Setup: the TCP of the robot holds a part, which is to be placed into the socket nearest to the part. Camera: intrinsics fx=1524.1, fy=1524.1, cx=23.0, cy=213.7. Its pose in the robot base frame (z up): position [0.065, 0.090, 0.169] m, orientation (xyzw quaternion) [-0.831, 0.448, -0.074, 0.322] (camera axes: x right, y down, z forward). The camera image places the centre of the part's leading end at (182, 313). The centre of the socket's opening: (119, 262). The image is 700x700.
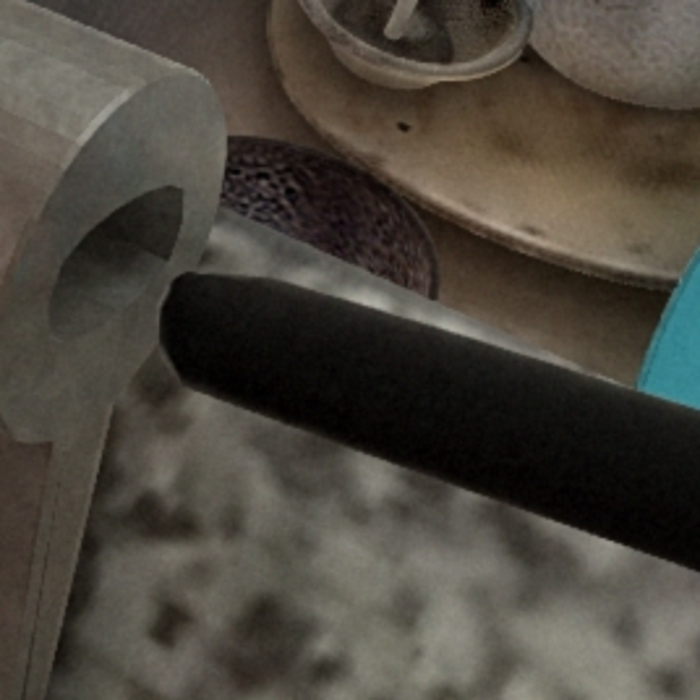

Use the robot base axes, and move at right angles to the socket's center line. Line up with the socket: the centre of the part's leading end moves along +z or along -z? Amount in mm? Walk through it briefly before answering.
Move down in the image ≈ -1.6 mm, along [-0.89, 0.00, -0.46]
Move farther from the camera ≈ -6.7 mm, along [0.46, 0.00, -0.89]
z: -1.6 × -0.46 + -6.7 × -0.89 = 6.7 mm
=> 6.7 mm +z
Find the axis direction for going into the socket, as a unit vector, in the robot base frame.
[0.00, 1.00, 0.00]
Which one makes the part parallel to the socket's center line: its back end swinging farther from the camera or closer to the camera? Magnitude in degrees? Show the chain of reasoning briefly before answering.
If it were straight, the part would be seen about 69° from end-on
It's seen about 56° from end-on
Its back end leans 69 - 56 = 13° closer to the camera, so its leading end points farther from the camera
=> 13 degrees farther
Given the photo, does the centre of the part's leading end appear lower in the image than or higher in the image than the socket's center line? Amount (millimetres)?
1.6 mm lower
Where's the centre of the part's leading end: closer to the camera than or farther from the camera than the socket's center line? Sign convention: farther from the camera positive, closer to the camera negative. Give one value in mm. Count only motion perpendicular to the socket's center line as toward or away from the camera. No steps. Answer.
6.7
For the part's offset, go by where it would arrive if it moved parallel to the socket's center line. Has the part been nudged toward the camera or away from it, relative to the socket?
Away from it
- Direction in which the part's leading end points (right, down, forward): [-0.72, -0.22, 0.66]
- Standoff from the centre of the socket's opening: 5.0 mm
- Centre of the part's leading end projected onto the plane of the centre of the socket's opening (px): (137, 291)
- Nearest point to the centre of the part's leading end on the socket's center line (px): (165, 285)
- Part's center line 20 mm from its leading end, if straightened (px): (378, 412)
